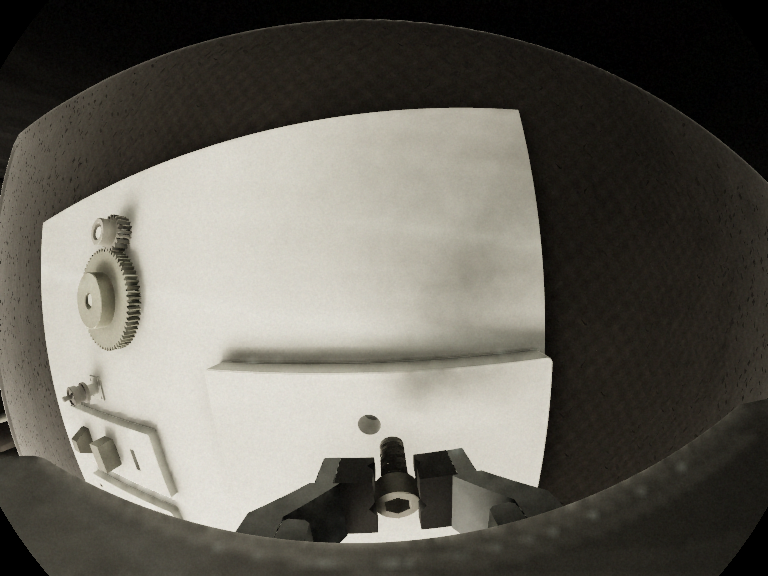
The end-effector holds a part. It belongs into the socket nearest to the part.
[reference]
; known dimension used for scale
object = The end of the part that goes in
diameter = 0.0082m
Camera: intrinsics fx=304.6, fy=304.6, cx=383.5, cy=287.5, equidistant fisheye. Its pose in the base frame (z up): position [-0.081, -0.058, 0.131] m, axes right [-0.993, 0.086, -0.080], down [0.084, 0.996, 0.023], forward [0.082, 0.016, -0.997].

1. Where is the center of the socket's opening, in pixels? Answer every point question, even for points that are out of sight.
[369, 424]

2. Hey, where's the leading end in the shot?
[391, 444]

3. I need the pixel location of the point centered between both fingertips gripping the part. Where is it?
[394, 472]

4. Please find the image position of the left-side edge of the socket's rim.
[358, 422]

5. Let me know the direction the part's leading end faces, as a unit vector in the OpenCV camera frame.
[-0.04, -0.18, 0.98]

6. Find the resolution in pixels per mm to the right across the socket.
2.5

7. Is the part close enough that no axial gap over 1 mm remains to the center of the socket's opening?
No

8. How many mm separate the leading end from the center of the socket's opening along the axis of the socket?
16.2 mm

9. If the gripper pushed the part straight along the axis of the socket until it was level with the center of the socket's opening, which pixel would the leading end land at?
[393, 424]

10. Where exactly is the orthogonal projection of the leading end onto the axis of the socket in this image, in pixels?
[363, 444]

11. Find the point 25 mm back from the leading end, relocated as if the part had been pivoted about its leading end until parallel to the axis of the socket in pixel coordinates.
[386, 487]

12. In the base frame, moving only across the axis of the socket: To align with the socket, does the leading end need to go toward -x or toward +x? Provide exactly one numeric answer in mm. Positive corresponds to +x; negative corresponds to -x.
9.8

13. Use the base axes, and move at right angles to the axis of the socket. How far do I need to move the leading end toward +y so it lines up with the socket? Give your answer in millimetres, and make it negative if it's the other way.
-0.1

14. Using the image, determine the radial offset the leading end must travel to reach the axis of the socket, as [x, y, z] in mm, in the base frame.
[9.8, -0.1, 0.0]

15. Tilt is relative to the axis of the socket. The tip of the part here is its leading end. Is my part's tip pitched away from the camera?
No.

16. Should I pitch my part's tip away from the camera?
Yes.

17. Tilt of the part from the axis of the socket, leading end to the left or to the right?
Left

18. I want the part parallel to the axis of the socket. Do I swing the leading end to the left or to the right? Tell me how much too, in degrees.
Right, 8 deg

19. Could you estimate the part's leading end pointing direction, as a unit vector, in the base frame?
[0.11, -0.17, -0.98]

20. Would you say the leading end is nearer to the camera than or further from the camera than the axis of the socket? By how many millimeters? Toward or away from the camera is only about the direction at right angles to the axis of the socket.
Nearer, 2.4 mm

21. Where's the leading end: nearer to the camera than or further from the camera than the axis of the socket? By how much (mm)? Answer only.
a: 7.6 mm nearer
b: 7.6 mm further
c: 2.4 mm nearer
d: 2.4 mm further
c

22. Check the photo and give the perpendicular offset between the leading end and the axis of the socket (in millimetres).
9.8 mm
